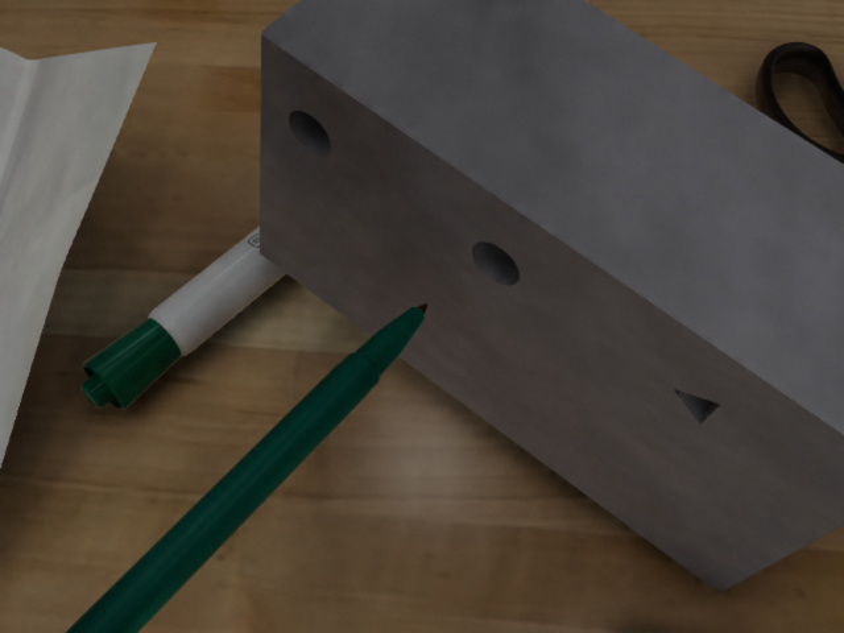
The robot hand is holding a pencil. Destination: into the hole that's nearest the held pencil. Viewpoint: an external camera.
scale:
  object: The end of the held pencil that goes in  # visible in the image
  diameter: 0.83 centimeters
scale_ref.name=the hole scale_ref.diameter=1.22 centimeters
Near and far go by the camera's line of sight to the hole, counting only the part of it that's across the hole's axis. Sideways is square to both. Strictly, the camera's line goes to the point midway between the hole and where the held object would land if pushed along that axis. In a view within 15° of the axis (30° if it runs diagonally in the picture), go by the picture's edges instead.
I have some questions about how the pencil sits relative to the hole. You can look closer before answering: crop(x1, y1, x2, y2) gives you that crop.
crop(280, 180, 600, 500)
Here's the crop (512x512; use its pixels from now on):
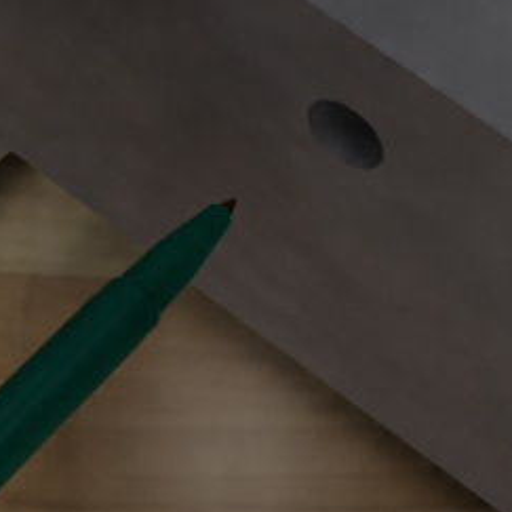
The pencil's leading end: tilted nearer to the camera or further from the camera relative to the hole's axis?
Further
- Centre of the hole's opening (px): (344, 135)
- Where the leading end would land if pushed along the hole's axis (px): (310, 114)
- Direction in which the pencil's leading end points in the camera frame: [0.58, -0.59, 0.55]
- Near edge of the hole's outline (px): (361, 116)
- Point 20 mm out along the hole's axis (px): (259, 235)
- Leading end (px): (235, 199)
